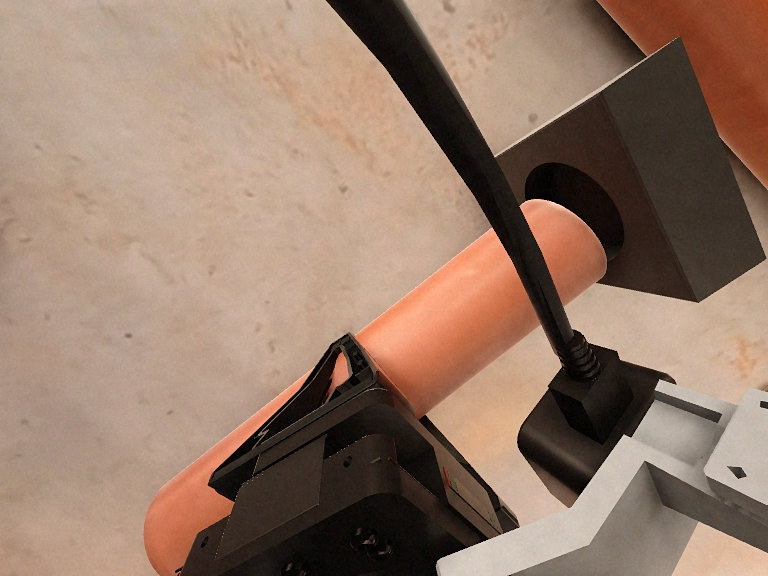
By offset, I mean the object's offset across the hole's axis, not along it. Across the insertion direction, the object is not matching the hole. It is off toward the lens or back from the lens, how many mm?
Back from the lens, 10 mm.
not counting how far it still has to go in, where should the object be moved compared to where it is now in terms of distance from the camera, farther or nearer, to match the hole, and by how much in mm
nearer, 10 mm
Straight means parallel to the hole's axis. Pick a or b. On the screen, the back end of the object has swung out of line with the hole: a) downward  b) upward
a
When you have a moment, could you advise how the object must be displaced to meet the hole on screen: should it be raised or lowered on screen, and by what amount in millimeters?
Raised, 9 mm
